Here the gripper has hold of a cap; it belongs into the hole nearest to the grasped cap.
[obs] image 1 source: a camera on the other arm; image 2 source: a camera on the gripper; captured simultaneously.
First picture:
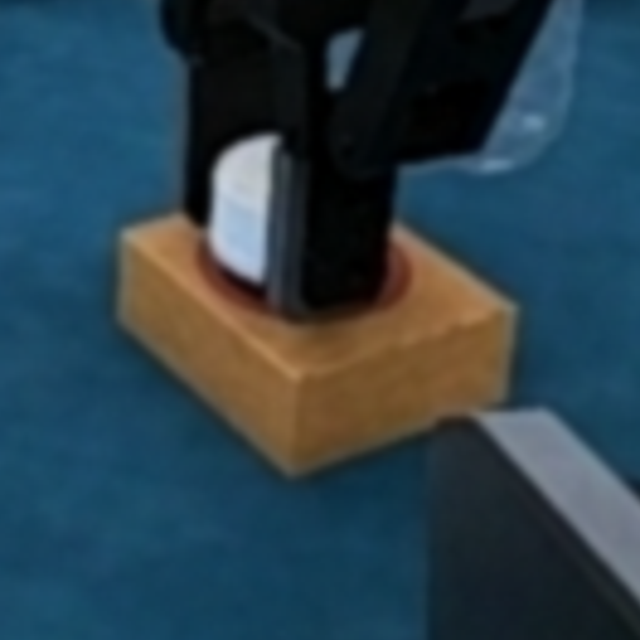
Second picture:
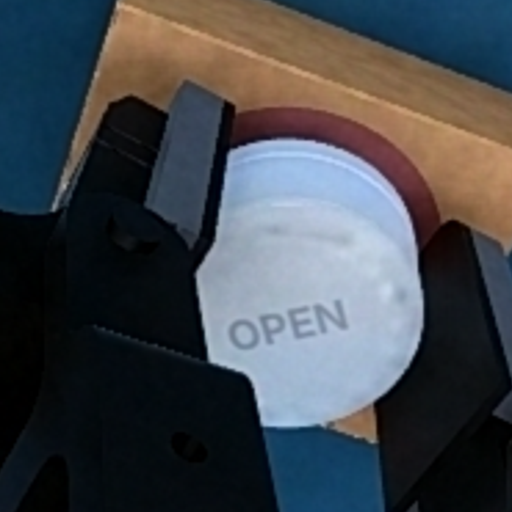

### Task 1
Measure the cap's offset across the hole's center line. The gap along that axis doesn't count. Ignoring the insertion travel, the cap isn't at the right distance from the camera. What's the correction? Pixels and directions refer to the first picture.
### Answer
Move it farther from the camera.
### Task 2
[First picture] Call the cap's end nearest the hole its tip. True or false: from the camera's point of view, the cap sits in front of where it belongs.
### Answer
True
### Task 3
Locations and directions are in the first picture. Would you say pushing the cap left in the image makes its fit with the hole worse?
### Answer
Yes
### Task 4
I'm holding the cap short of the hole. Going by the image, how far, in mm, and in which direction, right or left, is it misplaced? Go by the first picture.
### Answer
1.8 mm, left
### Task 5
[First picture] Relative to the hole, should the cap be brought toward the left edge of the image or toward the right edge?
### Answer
It should be brought toward the right edge.
